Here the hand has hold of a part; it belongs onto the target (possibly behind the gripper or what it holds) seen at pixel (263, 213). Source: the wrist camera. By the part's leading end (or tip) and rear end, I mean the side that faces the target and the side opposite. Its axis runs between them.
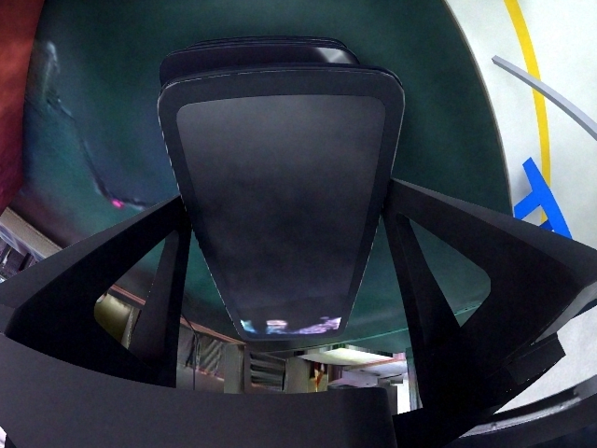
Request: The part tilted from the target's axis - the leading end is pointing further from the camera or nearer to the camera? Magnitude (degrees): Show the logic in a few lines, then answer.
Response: Leading end at [287, 259]
10 mm back along its center line: [288, 276]
If it were straight, that would be at [285, 277]
The difference has a component of 1.5 px nearer to the camera
At about 1.07 px/mm, that's 1.5 / 1.07 = 1.4 mm
Its rear end leans asin(1.4 / 10) = 8° that way, so its leading end points further from the camera
=> Further, 8 deg
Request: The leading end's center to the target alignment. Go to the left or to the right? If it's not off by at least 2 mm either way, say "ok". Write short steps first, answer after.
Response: Leading end at [287, 259], target at [263, 213]
Gap along the axis ≈ 25.4 mm
Pushed straight on, it lands at [292, 218]
Its miss has a component of 29.0 px to the right
Scale that way ≈ 1.9 px/mm
Offset = 29.0 / 1.9 = 15.3 mm
=> Left
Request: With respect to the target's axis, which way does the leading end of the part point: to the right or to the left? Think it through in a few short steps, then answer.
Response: Leading end at [287, 259]
10 mm back along its center line: [288, 276]
If it were straight, that would be at [285, 277]
The difference has a component of 2.3 px to the right
At about 2.25 px/mm, that's 2.3 / 2.25 = 1.0 mm
Its rear end leans asin(1.0 / 10) = 6° that way, so its leading end points to the left
=> Left
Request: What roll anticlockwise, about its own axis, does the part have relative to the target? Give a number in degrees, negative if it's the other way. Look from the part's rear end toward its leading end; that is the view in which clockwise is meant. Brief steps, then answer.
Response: Across its leading end, its midline runs from [208, 261] to [367, 254]
Matched to the target, that would run from [208, 259] to [366, 256]
So it's rolled about 2° anticlockwise
=> +2
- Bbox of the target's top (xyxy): [152, 48, 366, 289]
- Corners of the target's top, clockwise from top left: [152, 55], [366, 48], [321, 289], [225, 281]
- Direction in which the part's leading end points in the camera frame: [-0.06, -0.68, 0.73]
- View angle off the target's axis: 49 deg
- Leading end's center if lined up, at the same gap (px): [255, 253]
